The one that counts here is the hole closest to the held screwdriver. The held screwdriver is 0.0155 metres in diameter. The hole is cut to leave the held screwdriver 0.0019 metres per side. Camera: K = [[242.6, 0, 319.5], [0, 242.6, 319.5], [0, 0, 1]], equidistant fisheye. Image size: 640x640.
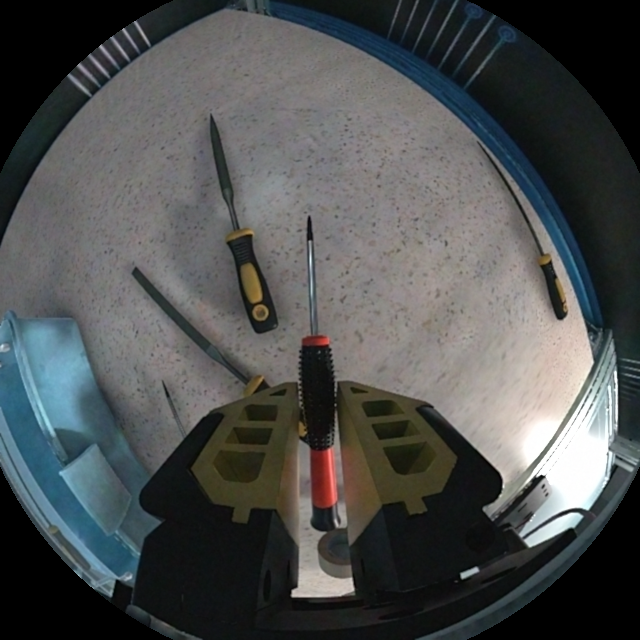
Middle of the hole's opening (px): (344, 545)
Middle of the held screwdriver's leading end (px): (325, 523)
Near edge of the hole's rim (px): (344, 557)
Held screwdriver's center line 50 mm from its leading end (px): (320, 442)
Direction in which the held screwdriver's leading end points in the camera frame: [0.05, 1.00, -0.02]
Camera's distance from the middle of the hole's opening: 16.6 cm
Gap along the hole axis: 32.5 mm
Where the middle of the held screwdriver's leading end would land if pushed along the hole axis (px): (327, 553)
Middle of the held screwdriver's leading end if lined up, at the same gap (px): (344, 514)
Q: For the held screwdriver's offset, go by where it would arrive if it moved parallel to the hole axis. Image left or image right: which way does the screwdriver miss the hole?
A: Image left
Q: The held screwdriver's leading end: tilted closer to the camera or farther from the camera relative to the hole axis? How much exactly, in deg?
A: Closer, 4°
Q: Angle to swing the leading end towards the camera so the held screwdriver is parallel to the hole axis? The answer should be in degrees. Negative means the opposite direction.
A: -4
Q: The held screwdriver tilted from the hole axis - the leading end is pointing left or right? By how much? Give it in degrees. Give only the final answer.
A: Right, 1°
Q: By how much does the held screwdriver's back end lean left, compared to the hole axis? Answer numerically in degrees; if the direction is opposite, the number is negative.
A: 1
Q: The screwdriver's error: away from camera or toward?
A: Toward the camera.
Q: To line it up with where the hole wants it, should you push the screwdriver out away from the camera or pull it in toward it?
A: Push out
